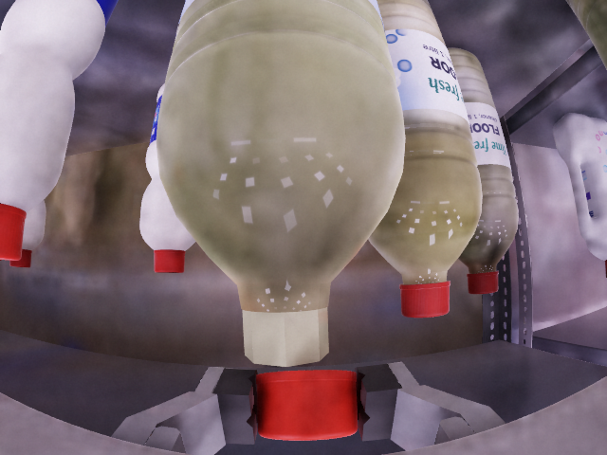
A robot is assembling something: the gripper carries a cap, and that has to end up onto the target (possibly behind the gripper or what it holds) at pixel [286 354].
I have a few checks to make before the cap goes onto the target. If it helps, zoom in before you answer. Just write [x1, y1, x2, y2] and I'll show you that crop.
[210, 255, 410, 455]
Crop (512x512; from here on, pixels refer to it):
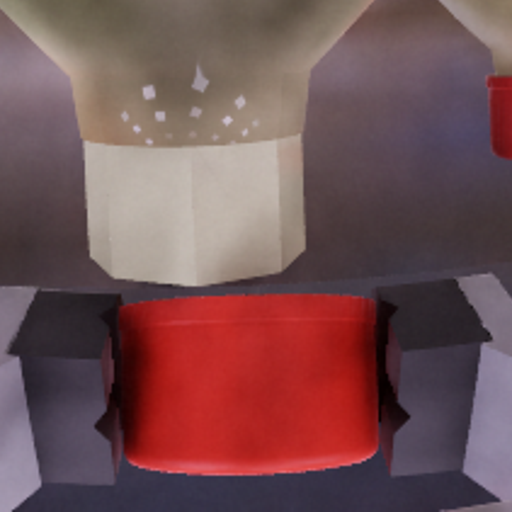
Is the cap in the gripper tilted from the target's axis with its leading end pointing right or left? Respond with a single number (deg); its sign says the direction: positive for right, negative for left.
1
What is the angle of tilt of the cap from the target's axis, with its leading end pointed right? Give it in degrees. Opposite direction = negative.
1
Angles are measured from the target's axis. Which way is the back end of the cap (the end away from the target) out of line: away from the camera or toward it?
Toward it
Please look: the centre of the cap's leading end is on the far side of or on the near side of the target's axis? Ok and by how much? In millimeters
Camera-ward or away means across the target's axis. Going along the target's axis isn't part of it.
0 mm
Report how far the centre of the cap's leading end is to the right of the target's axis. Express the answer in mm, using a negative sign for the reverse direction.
6
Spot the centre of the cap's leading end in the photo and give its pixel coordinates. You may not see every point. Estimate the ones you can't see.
(247, 310)
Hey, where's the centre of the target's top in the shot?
(196, 255)
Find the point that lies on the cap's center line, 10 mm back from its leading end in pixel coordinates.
(249, 391)
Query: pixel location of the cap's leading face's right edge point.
(375, 304)
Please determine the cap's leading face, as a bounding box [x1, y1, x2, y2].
[116, 293, 377, 323]
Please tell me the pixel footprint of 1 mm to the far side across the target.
2.1
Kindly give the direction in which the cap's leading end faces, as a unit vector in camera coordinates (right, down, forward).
[-0.03, -0.82, 0.57]
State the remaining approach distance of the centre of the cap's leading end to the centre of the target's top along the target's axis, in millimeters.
7 mm
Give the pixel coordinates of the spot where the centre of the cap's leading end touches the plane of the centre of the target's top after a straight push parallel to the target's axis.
(245, 254)
